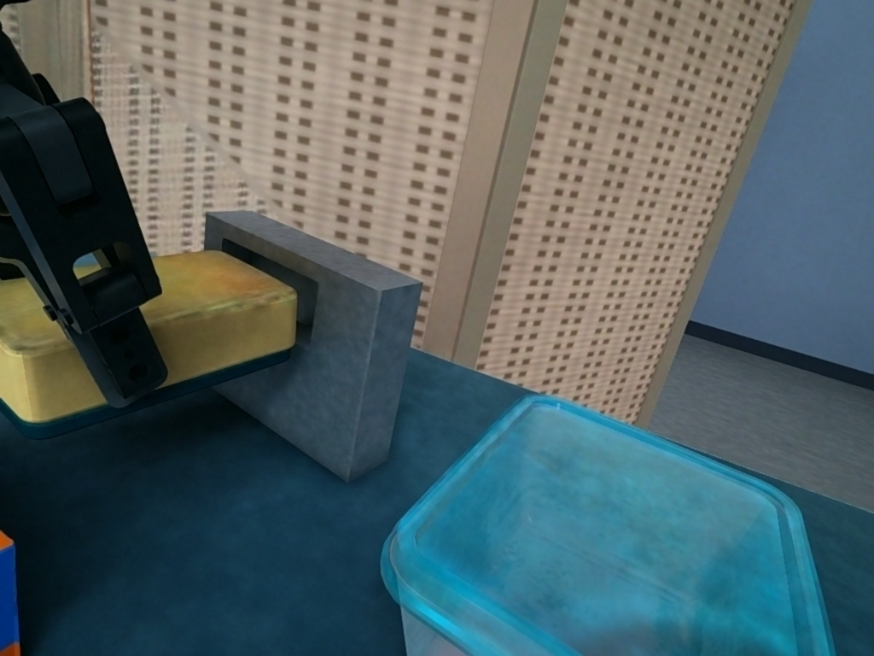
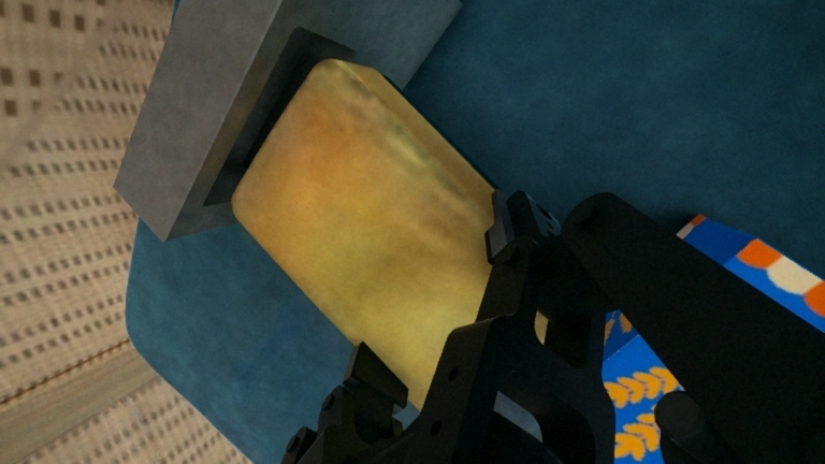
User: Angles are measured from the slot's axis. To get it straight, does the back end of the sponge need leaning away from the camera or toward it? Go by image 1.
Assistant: Toward the camera
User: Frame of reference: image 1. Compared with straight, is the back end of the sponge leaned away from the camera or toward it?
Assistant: Away from the camera
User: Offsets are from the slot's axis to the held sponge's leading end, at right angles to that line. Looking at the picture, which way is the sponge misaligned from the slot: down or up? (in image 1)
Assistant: Down
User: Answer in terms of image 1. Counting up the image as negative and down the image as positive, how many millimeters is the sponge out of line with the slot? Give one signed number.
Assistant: +4 mm
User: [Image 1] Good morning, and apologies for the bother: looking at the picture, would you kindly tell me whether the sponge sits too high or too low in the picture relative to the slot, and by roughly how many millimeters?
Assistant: Too low, by 4 mm
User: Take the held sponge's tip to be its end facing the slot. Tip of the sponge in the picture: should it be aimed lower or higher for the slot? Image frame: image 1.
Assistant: lower
